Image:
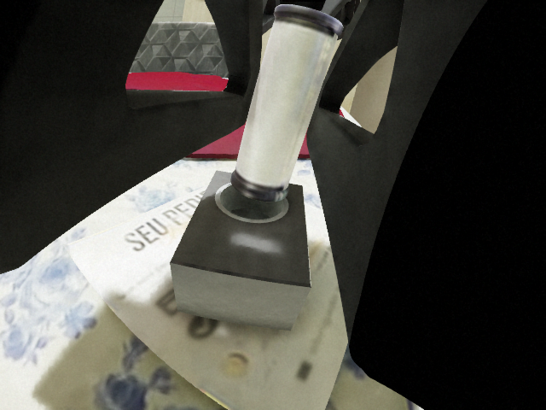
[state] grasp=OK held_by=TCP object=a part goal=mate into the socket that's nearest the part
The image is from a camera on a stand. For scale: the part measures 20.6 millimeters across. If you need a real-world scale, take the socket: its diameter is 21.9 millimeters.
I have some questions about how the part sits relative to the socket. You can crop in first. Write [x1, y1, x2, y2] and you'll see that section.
[100, 0, 430, 330]
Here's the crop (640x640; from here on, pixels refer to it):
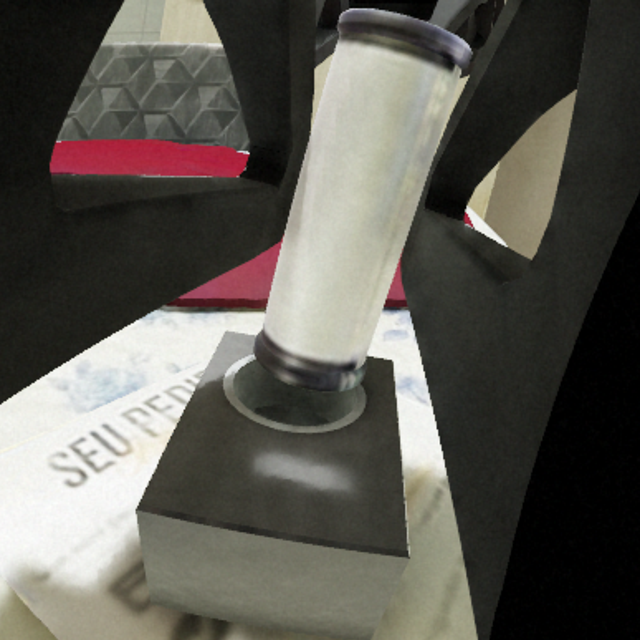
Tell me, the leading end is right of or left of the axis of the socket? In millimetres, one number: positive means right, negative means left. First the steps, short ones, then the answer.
Leading end at [308, 362], socket at [295, 387]
Gap along the axis ≈ 2.4 mm
Pushed straight in, it lands at [306, 373]
Its miss has a component of 9.0 px right
Scale that way ≈ 5.57 px/mm
Offset = 9.0 / 5.57 = 1.6 mm
So: 1.6
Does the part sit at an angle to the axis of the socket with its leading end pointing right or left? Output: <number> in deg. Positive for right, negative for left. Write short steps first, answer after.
Leading end at [308, 362]
50 mm back along its center line: [390, 83]
If it were straight, that would be at [362, 75]
The difference has a component of 30.4 px right
At about 6.69 px/mm, that's 30.4 / 6.69 = 4.5 mm
Its top leans asin(4.5 / 50) = 5° that way, so its leading end points left
So: -5
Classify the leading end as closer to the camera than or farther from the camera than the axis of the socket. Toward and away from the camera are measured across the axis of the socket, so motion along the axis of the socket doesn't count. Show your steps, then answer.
Leading end at [308, 362], socket at [295, 387]
Gap along the axis ≈ 2.4 mm
Pushed straight in, it lands at [306, 373]
Its miss has a component of 15.4 px farther from the camera
Scale that way ≈ 2.96 px/mm
Offset = 15.4 / 2.96 = 5.2 mm
So: farther
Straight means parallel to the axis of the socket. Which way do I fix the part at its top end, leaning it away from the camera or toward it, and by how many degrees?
Toward the camera, 3°
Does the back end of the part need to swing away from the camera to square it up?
No
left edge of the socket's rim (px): [233, 377]
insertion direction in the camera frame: [-0.18, 0.82, 0.55]
